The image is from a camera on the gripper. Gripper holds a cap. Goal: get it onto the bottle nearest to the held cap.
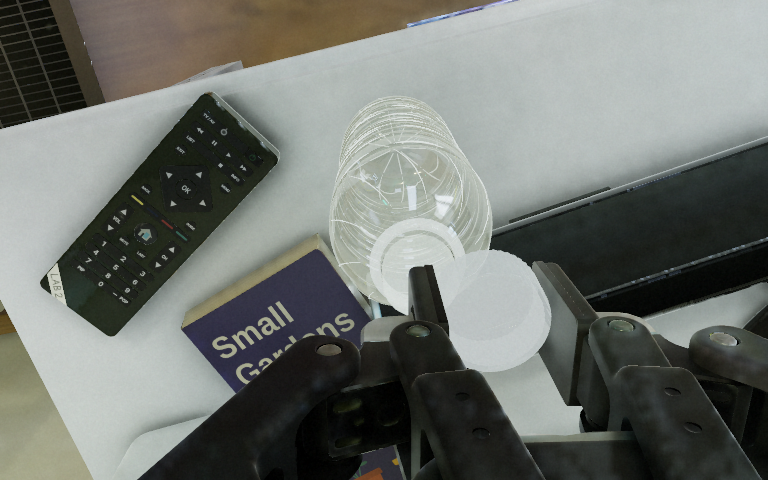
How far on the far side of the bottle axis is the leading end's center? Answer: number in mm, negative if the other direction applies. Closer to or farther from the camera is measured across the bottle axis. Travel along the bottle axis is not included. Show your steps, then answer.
Leading end at (484, 299), bottle at (421, 283)
Gap along the axis ≈ 26.5 mm
Pushed straight on, it lands at (469, 259)
Its miss has a component of 9.6 px to the near side
Scale that way ≈ 2.95 px/mm
Offset = 9.6 / 2.95 = 3.3 mm
So: -3.3
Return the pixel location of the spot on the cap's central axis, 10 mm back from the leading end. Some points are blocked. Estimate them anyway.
(491, 318)
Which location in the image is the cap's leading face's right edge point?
(538, 284)
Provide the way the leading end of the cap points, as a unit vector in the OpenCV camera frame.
[-0.02, -0.38, 0.92]
